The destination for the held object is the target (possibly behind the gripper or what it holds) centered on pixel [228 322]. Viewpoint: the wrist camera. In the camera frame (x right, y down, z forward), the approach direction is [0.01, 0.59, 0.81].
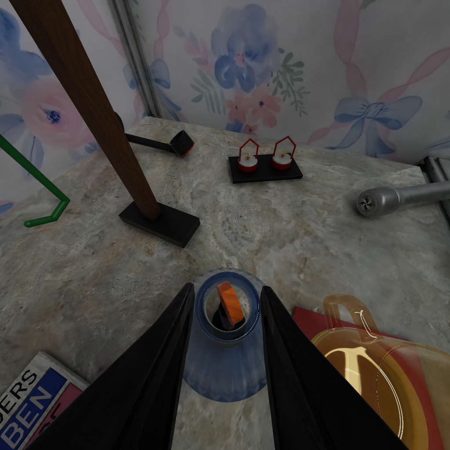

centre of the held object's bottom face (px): (226, 322)
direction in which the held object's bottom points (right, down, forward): [0.00, 0.57, 0.82]
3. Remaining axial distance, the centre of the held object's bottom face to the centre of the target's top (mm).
Can't tell exactly from nearly end-on: roughly 0 to 7 mm. A look from the side would help.
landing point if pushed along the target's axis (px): (226, 322)
